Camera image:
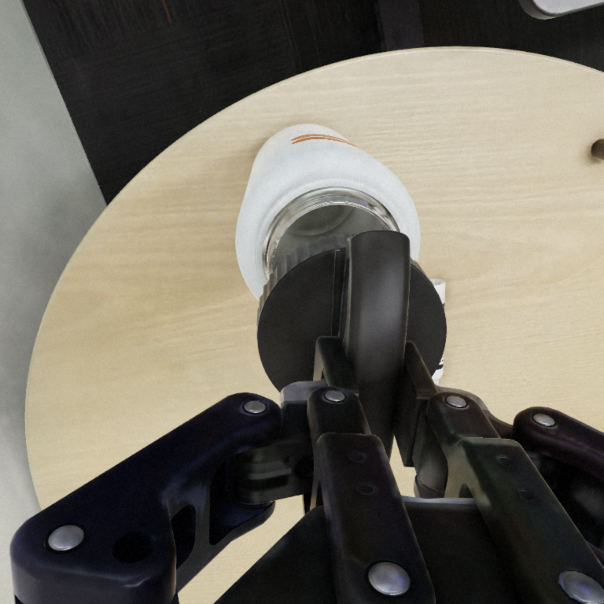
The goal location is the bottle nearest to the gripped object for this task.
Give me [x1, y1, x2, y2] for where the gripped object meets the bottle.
[180, 180, 510, 510]
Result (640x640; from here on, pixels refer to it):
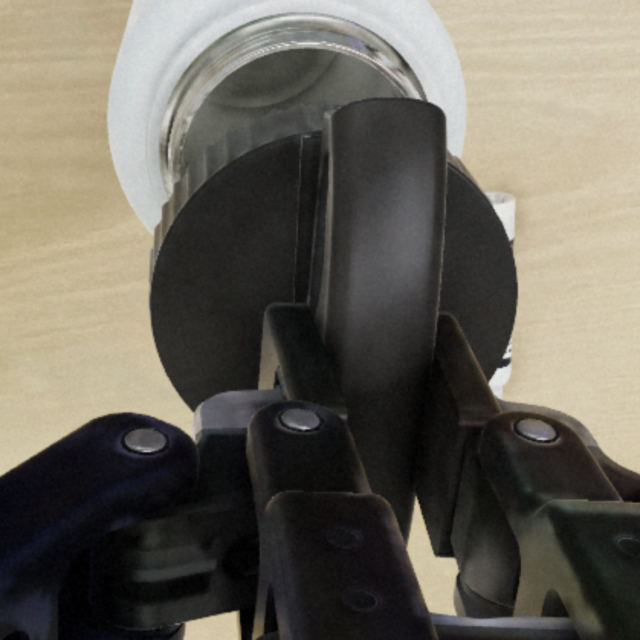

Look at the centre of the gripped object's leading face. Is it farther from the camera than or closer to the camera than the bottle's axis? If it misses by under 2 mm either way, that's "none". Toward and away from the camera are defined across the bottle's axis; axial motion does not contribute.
farther

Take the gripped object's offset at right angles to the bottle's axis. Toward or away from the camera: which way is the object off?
Away from the camera

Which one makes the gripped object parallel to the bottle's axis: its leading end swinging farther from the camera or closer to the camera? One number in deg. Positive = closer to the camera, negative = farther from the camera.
1.5

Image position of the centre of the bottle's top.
(303, 170)

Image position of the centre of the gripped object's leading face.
(322, 268)

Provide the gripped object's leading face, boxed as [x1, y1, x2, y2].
[150, 100, 493, 419]

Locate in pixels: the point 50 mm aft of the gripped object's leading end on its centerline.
(357, 384)

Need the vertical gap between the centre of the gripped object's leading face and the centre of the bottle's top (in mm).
25.3 mm

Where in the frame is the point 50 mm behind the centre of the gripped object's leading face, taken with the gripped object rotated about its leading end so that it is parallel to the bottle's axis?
(361, 390)

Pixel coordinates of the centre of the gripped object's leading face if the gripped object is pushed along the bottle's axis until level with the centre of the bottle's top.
(308, 224)
